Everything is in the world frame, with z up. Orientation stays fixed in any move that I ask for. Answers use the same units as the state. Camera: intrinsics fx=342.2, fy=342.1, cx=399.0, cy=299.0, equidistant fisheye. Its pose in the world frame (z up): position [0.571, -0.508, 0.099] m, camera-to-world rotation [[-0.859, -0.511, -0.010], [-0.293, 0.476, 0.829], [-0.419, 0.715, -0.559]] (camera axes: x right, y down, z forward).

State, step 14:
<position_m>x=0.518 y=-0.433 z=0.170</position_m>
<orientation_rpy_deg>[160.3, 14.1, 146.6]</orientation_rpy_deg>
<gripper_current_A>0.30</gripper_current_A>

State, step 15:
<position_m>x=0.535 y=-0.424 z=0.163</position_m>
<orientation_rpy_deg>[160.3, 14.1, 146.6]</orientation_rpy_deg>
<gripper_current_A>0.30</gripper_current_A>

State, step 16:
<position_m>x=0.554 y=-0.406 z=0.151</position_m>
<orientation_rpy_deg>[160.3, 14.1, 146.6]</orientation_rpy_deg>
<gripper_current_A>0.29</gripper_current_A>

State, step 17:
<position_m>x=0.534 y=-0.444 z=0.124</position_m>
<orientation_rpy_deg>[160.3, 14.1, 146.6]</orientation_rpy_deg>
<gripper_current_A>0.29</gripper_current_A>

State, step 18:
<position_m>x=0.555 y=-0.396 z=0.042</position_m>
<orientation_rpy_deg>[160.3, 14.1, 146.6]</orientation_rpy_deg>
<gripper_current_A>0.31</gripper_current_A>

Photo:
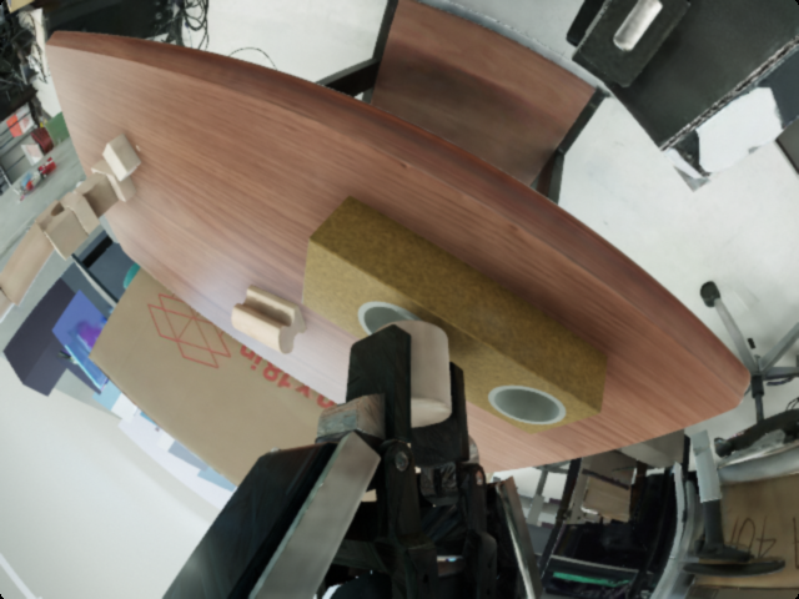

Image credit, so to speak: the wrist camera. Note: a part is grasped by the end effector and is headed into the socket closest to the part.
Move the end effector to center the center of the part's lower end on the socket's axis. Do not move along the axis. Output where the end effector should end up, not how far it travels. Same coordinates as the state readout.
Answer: x=0.560 y=-0.385 z=0.042
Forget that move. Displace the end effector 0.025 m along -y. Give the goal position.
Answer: x=0.555 y=-0.421 z=0.042
